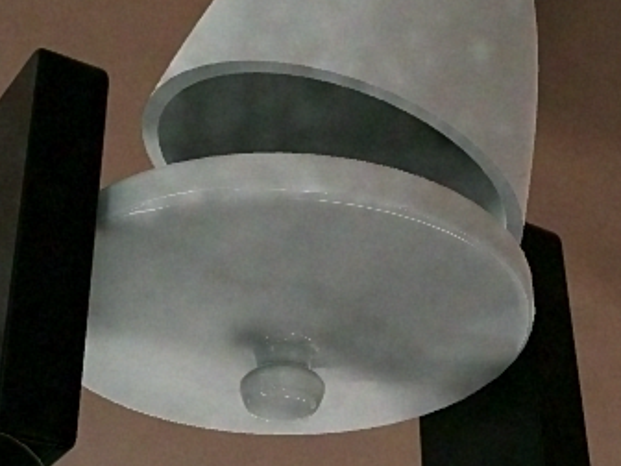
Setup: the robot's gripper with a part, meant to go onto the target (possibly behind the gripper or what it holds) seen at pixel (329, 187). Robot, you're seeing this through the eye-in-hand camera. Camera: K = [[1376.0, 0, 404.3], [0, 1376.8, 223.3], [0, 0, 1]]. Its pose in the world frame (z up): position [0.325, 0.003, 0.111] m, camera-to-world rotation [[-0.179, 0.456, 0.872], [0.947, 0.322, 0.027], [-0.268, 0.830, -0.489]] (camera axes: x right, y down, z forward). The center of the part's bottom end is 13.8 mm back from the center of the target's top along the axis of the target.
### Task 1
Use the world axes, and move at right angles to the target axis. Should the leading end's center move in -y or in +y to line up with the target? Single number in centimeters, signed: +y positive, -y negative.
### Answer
0.06
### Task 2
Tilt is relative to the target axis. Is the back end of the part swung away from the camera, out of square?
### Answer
No
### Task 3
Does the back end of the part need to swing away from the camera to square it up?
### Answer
Yes
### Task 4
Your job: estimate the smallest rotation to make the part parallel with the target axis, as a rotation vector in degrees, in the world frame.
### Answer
[16, 6, 0]
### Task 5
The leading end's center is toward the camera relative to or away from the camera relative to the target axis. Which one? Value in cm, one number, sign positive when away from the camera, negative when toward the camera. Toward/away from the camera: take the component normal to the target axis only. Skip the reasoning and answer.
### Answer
-0.02
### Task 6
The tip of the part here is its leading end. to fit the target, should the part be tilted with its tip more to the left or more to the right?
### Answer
right
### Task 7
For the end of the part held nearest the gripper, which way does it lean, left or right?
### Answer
right
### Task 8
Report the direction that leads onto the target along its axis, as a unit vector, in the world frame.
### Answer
[0.00, 0.00, -1.00]
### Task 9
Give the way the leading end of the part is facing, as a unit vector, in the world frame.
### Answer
[0.10, -0.28, -0.96]
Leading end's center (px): (284, 293)
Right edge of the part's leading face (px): (519, 318)
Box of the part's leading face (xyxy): [31, 147, 530, 401]
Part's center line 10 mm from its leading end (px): (282, 380)
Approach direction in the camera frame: [0.27, -0.83, 0.49]
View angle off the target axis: 60°
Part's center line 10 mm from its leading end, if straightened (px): (253, 379)
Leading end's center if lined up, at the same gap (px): (290, 296)
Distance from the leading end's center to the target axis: 0.07 cm
